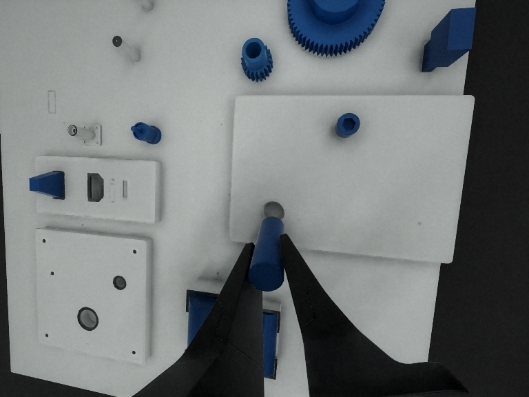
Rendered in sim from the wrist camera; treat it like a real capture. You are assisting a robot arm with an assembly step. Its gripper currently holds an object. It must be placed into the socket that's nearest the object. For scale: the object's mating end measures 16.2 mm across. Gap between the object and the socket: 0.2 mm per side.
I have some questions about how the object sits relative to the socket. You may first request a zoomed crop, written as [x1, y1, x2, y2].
[210, 170, 320, 280]
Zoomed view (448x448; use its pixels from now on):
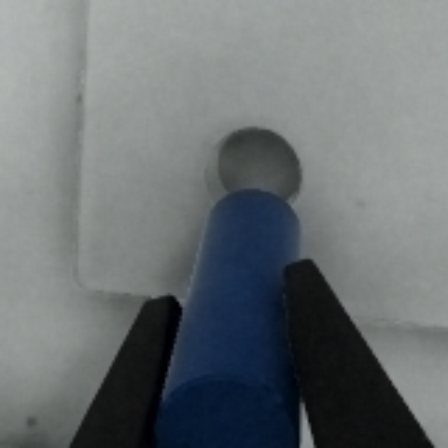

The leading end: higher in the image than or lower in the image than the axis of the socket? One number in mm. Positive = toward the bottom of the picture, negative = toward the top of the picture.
8.3

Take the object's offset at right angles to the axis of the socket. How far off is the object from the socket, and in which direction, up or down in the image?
8.3 mm down

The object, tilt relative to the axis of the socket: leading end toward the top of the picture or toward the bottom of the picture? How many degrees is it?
Up, 14°

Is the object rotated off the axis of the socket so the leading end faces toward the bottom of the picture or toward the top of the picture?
Up
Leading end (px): (253, 232)

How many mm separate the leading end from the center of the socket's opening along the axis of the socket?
Unclear when looking along the axis: probably 6 to 22 mm. A side view would settle it.
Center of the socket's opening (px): (252, 175)
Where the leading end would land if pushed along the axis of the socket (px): (258, 222)
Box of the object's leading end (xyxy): [204, 188, 301, 275]
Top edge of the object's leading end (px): (252, 187)
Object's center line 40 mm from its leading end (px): (232, 381)
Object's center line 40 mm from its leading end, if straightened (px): (216, 302)
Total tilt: 15°
